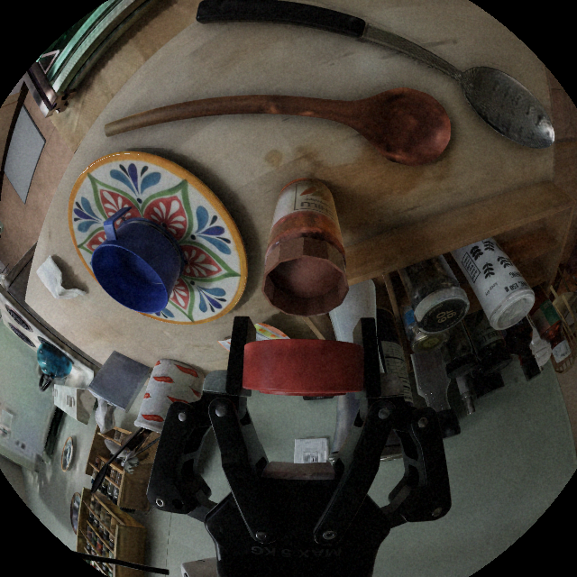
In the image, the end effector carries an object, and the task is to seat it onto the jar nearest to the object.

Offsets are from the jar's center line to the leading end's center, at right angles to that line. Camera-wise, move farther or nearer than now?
Nearer
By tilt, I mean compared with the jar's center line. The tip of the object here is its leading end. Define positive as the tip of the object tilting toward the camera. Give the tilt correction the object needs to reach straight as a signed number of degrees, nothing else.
-20.2
